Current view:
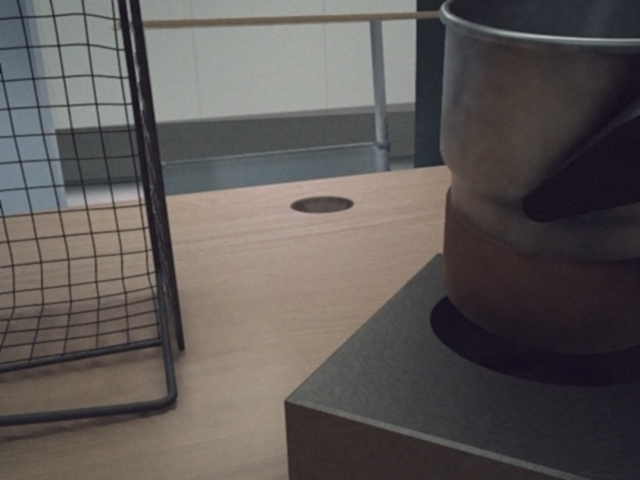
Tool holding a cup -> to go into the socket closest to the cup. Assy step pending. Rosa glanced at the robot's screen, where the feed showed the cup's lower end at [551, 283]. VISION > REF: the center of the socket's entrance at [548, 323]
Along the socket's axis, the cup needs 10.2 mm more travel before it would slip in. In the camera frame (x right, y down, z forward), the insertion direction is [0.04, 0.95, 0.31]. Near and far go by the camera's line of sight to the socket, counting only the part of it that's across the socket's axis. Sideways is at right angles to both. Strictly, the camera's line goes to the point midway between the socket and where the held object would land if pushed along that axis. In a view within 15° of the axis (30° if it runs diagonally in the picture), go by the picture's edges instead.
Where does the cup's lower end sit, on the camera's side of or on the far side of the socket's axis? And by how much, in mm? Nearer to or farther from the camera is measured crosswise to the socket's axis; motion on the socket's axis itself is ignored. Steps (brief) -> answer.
Leading end at [551, 283], socket at [548, 323]
Gap along the axis ≈ 10.2 mm
Pushed straight in, it lands at [548, 313]
Its miss has a component of 10.8 px away from the camera
Scale that way ≈ 1.33 px/mm
Offset = 10.8 / 1.33 = 8.1 mm
=> Far side, 8.1 mm
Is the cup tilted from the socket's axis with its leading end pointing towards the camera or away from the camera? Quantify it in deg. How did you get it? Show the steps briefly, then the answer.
If it were straight, the cup would be seen about 68° from end-on
It's seen about 57° from end-on
Its upper end leans 68 - 57 = 11° towards the camera, so its leading end points away from the camera
=> Away, 11 degrees
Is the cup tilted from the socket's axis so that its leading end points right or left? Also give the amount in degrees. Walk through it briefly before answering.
Leading end at [551, 283]
50 mm back along its center line: [576, 133]
If it were straight, that would be at [565, 123]
The difference has a component of 11.7 px right
At about 3.79 px/mm, that's 11.7 / 3.79 = 3.1 mm
Its upper end leans asin(3.1 / 50) = 4° that way, so its leading end points left
=> Left, 4 degrees
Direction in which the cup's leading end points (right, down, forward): [0.05, 0.86, 0.50]
